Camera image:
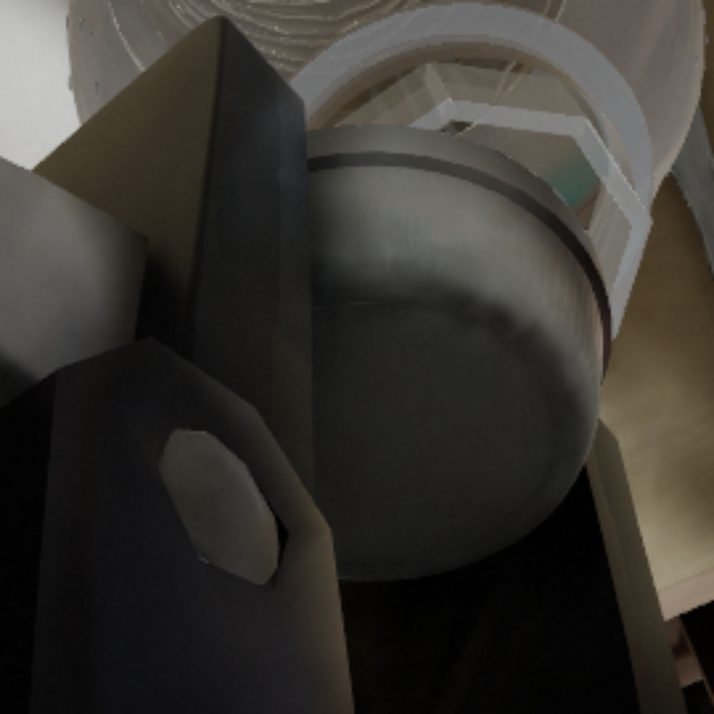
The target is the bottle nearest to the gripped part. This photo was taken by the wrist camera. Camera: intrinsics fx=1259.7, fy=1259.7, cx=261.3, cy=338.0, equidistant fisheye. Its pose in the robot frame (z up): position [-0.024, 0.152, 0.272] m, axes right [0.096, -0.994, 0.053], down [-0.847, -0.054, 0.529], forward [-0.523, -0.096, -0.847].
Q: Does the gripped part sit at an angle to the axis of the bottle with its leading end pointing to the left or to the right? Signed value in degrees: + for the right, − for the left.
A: 10
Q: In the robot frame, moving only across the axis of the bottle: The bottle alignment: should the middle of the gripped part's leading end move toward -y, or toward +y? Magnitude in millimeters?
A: -y, 8 mm
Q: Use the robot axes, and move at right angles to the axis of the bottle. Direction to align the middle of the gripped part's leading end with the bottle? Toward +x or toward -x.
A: +x
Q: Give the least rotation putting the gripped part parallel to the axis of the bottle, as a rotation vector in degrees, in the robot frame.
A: [7, 9, 0]
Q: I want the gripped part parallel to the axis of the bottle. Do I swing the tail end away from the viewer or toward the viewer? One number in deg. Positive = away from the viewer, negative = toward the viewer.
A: -5
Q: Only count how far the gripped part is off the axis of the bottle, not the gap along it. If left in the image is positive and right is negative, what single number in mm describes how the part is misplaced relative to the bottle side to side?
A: +8 mm
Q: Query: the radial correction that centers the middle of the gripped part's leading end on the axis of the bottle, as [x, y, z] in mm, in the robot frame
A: [2.1, -7.9, 0.0]
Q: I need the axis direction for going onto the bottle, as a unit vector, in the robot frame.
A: [0.00, 0.00, -1.00]
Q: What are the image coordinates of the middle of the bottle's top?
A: x=480, y=263
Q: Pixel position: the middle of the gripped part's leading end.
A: x=371, y=322
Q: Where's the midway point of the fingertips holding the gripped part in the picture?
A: x=327, y=314
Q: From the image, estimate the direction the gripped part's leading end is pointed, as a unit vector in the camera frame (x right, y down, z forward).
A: [0.08, -0.64, 0.76]
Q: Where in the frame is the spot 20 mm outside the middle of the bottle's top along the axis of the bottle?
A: x=552, y=440
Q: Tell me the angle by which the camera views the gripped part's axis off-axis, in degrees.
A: 39°
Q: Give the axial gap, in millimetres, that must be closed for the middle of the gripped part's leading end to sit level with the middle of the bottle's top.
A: 5 mm
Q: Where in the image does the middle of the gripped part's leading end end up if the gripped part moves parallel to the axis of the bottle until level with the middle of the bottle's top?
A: x=362, y=283
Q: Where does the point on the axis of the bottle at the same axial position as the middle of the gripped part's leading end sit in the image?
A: x=496, y=301
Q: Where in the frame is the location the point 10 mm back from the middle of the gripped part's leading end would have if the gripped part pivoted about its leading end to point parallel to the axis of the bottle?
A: x=393, y=413
